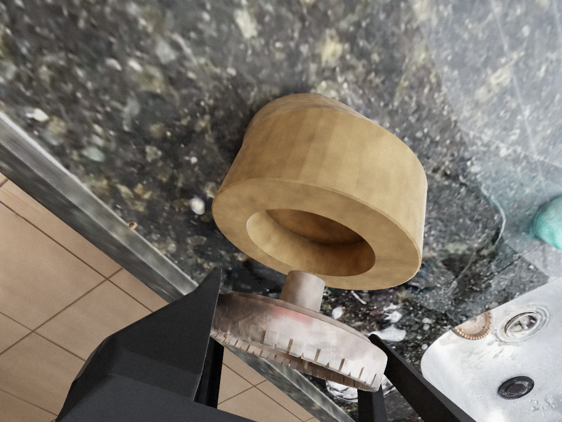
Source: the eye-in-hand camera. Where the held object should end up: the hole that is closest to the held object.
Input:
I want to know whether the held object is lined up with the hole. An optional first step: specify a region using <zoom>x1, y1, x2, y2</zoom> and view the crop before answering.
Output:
<zoom>200, 150, 460, 410</zoom>
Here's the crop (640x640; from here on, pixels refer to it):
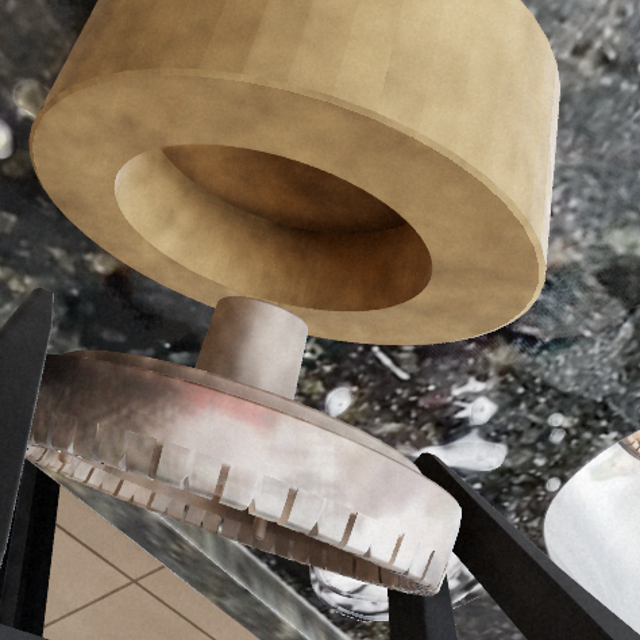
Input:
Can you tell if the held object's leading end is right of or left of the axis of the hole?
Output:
right
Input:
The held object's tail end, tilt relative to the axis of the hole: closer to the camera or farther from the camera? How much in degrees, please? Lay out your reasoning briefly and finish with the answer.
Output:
If it were straight, the held object would be seen about 71° from end-on
It's seen about 72° from end-on
Its tail end leans 72 - 71 = 1° farther from the camera, so its leading end points closer to the camera
Answer: 1° farther
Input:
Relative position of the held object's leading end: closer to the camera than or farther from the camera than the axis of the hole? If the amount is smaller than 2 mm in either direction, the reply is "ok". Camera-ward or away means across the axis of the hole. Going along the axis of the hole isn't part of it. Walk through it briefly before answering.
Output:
Leading end at (262, 315), hole at (265, 239)
Gap along the axis ≈ 20.6 mm
Pushed straight in, it lands at (287, 227)
Its miss has a component of 17.6 px closer to the camera
Scale that way ≈ 1.96 px/mm
Offset = 17.6 / 1.96 = 9.0 mm
Answer: closer
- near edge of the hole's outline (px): (287, 157)
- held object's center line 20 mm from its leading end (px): (235, 414)
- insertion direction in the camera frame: [0.31, -0.81, 0.50]
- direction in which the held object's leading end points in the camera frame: [0.30, -0.82, 0.48]
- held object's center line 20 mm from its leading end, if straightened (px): (234, 413)
